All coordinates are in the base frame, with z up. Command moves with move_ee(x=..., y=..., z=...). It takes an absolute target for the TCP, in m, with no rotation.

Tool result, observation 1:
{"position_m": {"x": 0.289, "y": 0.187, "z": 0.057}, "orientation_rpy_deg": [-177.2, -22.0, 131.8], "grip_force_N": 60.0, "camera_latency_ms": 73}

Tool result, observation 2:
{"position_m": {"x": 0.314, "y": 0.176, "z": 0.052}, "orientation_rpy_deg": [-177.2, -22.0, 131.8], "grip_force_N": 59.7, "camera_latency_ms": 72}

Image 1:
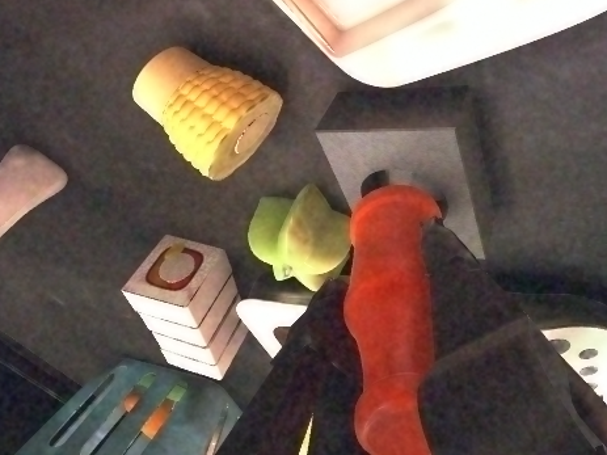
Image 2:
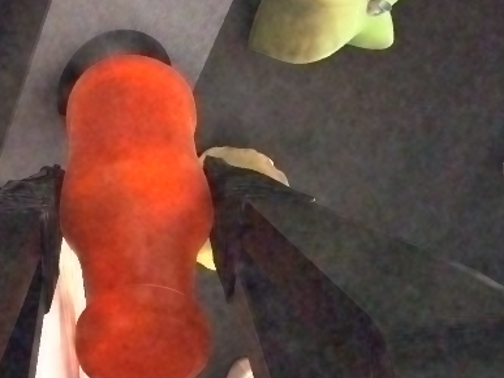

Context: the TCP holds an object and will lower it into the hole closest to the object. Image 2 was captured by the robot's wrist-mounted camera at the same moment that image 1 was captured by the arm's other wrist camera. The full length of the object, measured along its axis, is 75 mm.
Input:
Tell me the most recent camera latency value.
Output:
72 ms

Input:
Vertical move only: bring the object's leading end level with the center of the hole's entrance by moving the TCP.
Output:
move_ee(x=0.314, y=0.176, z=0.043)

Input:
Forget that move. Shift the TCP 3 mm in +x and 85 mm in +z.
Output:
move_ee(x=0.317, y=0.176, z=0.137)

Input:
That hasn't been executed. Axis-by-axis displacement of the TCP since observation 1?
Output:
{"x": 0.025, "y": -0.011, "z": -0.005}
